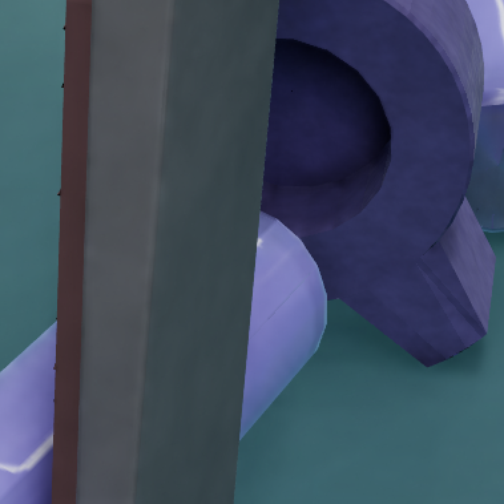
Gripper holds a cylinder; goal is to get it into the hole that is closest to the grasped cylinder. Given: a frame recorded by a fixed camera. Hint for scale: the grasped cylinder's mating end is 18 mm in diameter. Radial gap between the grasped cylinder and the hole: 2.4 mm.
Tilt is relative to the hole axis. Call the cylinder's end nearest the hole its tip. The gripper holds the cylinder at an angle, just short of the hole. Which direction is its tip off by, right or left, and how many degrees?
Right, 15 degrees
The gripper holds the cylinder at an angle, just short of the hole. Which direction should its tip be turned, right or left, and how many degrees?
Left, 15 degrees
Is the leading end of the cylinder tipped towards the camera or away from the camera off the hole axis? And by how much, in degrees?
3° away
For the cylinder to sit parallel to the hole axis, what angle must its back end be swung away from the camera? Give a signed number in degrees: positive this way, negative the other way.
3
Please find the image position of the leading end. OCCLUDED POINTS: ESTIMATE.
(238, 289)
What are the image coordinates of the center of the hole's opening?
(278, 139)
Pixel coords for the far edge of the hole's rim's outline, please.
(251, 233)
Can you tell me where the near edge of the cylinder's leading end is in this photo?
(264, 205)
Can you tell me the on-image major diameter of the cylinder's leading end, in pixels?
197
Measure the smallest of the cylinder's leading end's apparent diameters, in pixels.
164
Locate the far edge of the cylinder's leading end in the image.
(214, 371)
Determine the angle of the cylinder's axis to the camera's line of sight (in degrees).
33
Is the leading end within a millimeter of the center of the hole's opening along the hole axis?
no
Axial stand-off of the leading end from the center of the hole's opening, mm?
27.7 mm
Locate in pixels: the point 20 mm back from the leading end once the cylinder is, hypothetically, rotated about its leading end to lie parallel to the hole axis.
(203, 415)
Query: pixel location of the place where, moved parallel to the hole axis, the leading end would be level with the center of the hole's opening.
(279, 143)
